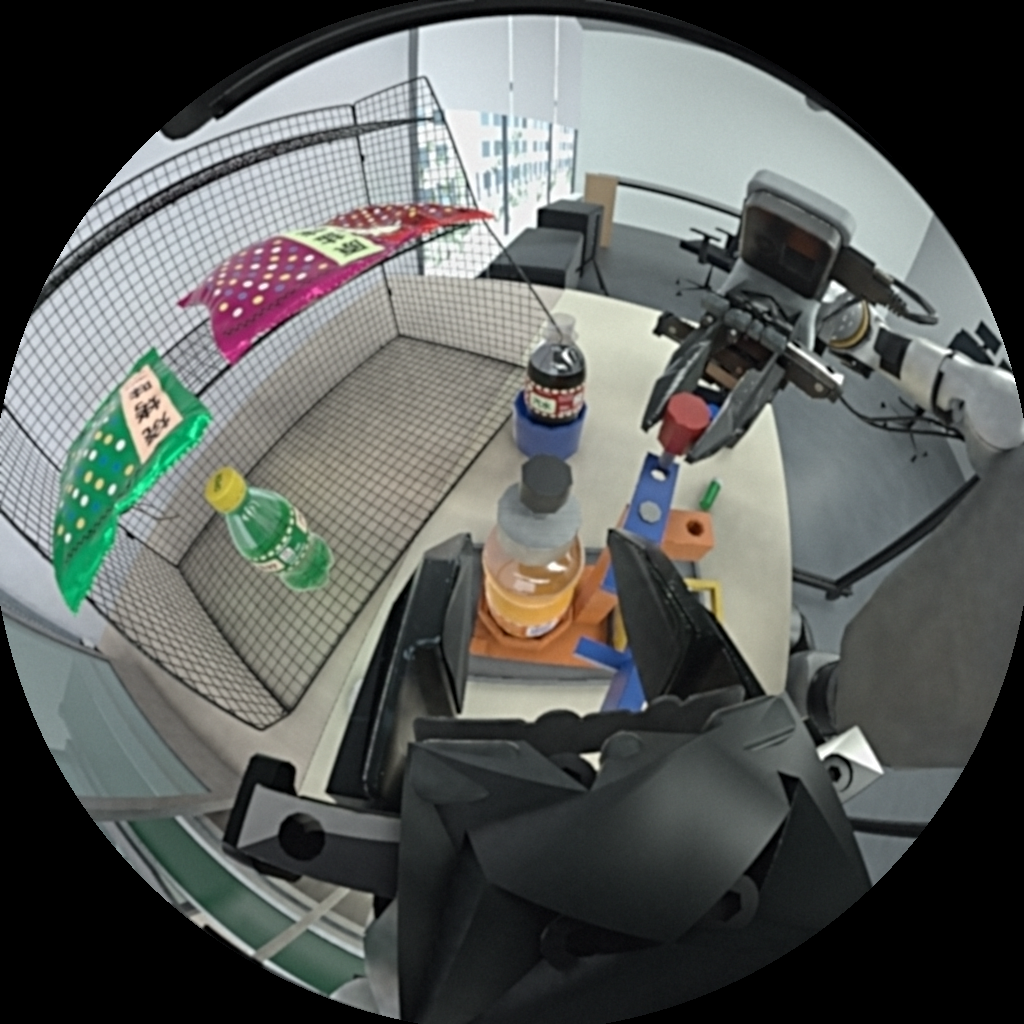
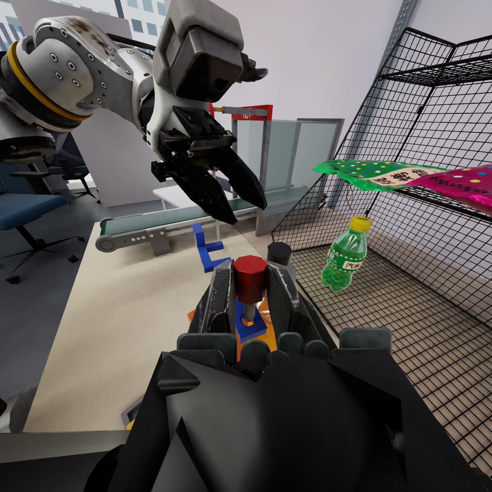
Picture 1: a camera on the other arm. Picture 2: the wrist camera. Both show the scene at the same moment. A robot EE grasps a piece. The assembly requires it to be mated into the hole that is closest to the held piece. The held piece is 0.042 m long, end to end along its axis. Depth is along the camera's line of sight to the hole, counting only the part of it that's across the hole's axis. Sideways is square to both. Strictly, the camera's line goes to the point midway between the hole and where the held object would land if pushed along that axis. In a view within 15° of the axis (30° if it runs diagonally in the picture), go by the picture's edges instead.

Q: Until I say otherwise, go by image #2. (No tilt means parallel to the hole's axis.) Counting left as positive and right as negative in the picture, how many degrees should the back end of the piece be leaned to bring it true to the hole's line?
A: -2°
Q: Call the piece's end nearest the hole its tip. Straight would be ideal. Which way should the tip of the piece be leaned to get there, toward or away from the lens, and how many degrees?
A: Away from the lens, 9°
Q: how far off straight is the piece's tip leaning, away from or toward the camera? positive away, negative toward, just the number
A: -9°
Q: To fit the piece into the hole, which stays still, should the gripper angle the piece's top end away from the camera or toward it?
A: Angle the top end 9 degrees toward the camera.
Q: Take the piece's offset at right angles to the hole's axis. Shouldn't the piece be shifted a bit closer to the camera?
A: No
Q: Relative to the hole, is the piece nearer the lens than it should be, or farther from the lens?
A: Nearer
